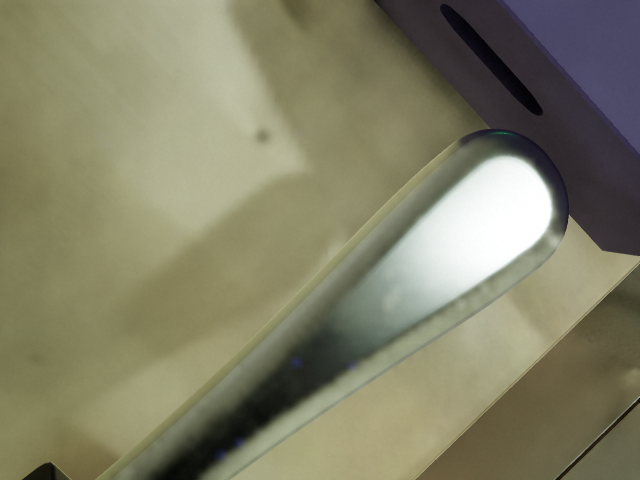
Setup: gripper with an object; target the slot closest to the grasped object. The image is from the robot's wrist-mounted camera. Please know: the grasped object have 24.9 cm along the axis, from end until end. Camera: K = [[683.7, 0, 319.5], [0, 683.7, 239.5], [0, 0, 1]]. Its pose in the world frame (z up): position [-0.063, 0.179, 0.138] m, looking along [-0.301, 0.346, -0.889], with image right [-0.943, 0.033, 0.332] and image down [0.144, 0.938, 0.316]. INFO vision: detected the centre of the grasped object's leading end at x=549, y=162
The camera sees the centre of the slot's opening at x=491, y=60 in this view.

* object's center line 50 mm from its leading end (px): x=319, y=350
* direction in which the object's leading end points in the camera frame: [0.77, -0.60, 0.20]
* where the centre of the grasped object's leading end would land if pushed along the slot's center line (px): x=574, y=137

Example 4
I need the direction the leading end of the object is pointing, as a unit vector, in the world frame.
[-0.88, -0.47, -0.11]

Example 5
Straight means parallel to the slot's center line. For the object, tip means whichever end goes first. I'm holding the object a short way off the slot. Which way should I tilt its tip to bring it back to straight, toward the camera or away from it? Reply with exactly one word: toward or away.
toward

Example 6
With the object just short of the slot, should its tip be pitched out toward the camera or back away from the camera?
Out toward the camera

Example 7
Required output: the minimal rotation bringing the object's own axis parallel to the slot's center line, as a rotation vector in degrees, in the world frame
[-4, 5, 10]

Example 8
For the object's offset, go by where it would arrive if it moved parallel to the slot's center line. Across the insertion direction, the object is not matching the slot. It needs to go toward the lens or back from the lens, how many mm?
Back from the lens, 1.4 mm.

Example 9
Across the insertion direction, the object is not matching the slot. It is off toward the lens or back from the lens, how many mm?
Toward the lens, 1.4 mm.

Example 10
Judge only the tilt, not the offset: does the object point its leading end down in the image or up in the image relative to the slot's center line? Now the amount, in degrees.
down, 5°

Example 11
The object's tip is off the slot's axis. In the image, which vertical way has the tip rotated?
Down

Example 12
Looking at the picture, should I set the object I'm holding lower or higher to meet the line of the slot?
higher
